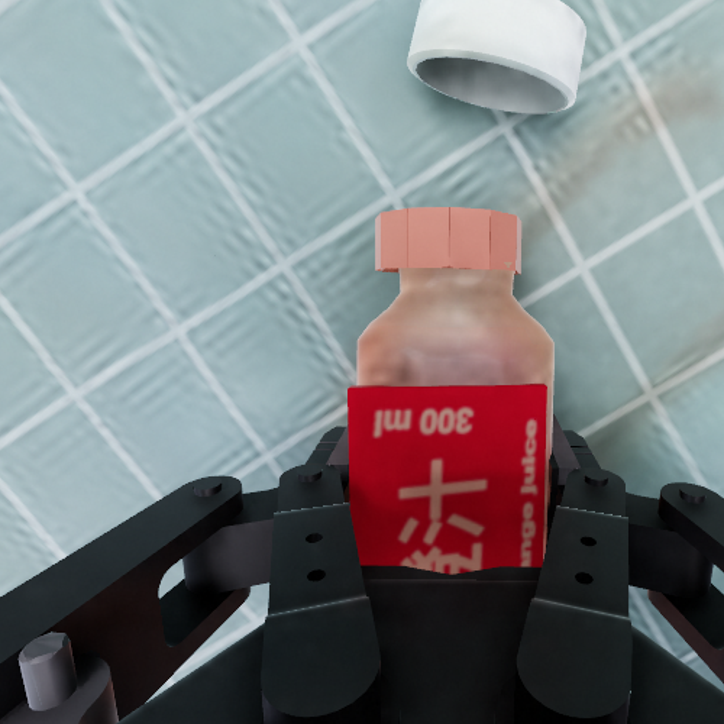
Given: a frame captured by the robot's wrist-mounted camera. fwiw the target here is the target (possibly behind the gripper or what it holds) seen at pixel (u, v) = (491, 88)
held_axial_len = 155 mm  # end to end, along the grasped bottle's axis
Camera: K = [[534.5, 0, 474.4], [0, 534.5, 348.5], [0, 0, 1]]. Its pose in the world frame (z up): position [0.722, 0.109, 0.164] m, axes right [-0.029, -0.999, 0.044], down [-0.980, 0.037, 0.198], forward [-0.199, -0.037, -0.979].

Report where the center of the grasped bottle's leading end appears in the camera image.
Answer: (449, 219)

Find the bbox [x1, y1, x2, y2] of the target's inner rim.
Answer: [417, 56, 565, 112]

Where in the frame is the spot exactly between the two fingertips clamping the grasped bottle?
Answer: (454, 450)

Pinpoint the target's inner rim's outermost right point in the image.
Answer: (564, 105)

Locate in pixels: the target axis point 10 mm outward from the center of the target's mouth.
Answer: (482, 130)

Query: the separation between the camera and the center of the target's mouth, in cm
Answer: 14.7 cm

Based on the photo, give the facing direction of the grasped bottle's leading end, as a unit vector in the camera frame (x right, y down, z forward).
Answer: [0.02, -1.00, -0.09]

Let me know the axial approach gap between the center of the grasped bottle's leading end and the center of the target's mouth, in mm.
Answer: 33 mm

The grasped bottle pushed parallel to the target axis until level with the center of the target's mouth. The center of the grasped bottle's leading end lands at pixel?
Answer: (475, 78)

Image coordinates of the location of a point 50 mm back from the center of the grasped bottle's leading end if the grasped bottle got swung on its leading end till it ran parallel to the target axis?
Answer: (413, 408)

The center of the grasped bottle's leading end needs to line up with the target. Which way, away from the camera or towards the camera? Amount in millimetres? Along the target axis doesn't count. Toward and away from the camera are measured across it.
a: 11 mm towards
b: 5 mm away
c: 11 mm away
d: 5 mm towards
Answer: b

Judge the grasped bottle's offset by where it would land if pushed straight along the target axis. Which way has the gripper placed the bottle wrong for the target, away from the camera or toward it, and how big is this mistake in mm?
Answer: Toward the camera, 5 mm.

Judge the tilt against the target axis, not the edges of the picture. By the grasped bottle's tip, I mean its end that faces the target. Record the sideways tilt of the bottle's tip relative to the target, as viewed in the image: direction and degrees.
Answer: Left, 10°

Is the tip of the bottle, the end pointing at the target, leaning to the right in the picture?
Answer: No

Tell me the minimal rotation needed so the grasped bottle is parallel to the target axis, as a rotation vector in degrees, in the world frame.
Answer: [-1, -6, -10]

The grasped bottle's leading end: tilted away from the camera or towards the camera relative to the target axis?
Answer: Away

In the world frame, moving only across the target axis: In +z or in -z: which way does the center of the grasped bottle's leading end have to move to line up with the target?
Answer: -z

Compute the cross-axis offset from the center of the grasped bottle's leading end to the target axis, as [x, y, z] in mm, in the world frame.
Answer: [-0.9, -4.0, -5.1]

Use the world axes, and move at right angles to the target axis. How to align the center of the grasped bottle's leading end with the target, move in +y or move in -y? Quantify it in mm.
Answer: -y, 4 mm
